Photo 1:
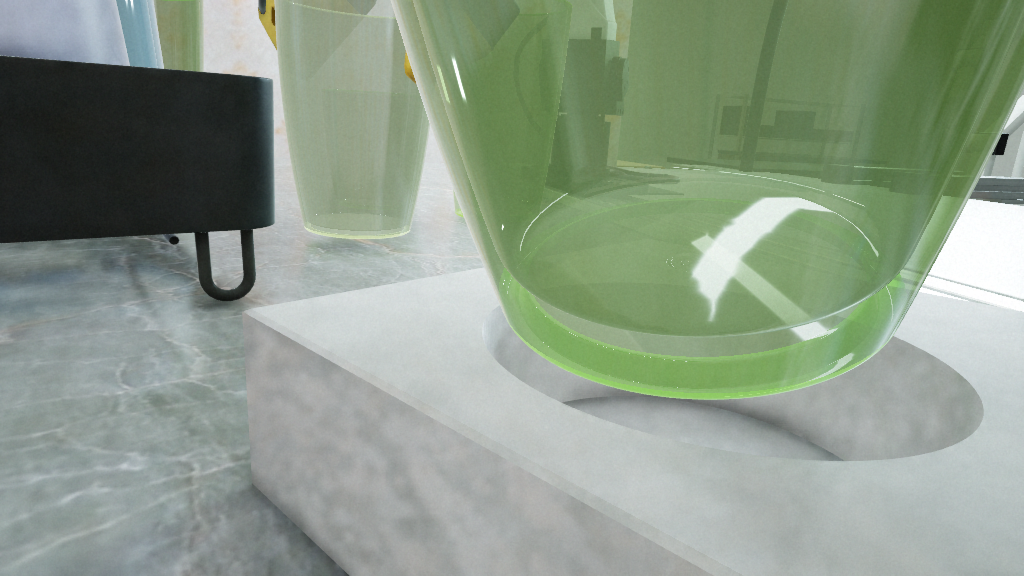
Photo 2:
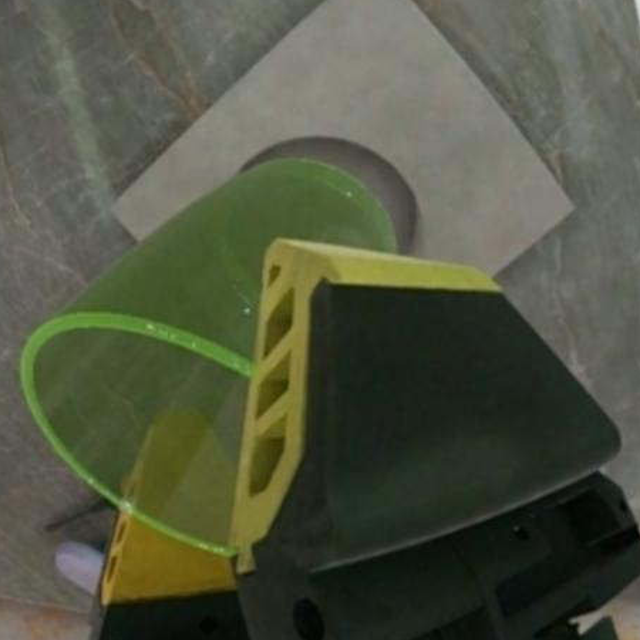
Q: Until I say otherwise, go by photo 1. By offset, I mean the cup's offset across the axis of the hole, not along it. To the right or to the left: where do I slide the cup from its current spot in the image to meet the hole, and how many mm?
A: To the right, 4.6 mm
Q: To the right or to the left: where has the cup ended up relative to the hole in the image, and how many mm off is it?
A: To the left, 4.6 mm
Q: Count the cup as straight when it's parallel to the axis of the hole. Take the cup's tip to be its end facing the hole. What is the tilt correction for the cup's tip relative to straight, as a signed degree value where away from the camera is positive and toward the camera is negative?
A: -17°
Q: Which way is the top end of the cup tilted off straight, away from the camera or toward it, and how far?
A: Toward the camera, 17 degrees
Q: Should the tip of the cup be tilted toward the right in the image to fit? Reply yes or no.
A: no
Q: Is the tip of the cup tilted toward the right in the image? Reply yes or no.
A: yes
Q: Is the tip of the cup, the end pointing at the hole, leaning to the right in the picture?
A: Yes
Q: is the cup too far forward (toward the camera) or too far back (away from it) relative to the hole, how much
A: too far back, 1.4 mm
